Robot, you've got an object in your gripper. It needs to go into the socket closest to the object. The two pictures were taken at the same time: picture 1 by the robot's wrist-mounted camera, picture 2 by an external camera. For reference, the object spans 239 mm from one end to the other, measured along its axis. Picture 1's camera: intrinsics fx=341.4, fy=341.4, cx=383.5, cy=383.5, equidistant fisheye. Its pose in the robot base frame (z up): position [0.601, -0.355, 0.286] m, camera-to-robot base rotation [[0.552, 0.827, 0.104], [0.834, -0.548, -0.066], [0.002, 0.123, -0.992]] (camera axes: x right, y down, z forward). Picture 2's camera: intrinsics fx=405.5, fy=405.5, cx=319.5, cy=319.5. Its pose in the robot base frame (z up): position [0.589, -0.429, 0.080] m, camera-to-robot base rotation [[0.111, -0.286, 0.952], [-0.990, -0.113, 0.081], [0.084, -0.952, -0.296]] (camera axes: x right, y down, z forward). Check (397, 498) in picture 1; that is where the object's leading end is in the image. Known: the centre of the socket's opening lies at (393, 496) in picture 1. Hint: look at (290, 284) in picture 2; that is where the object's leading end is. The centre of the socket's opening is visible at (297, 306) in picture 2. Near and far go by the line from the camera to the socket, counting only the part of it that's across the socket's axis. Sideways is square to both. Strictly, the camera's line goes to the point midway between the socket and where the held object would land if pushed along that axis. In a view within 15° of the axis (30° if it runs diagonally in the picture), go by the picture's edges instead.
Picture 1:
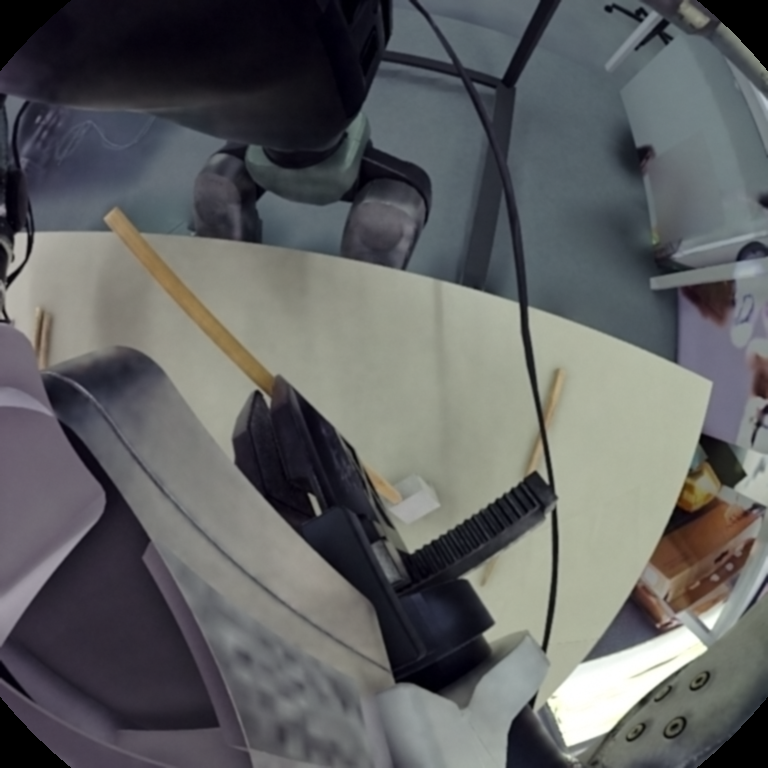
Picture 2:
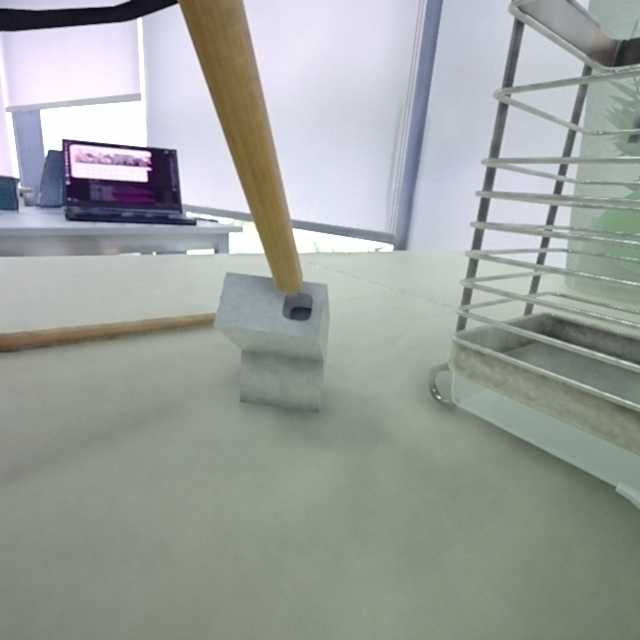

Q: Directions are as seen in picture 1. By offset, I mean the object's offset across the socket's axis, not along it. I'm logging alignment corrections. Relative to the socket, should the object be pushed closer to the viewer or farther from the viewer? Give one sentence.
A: It should be pushed farther from the viewer.

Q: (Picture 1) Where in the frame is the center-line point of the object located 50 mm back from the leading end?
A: (372, 478)

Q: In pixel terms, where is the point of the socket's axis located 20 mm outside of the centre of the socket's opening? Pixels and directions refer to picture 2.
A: (289, 281)

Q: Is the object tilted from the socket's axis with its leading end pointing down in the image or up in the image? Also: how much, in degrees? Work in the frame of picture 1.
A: up, 1°

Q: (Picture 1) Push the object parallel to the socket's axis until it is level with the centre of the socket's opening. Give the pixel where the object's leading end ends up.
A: (398, 500)

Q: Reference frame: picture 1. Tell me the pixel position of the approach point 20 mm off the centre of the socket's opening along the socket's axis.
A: (381, 485)

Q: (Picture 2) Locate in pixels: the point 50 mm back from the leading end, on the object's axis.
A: (249, 135)

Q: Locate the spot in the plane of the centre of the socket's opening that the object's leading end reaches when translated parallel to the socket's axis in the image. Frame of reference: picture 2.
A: (291, 288)

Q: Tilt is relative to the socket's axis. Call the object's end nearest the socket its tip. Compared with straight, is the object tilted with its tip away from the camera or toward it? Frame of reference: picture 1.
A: It's tilted with its tip away from the camera.

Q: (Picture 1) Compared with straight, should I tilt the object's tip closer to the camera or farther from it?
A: Closer to the camera.
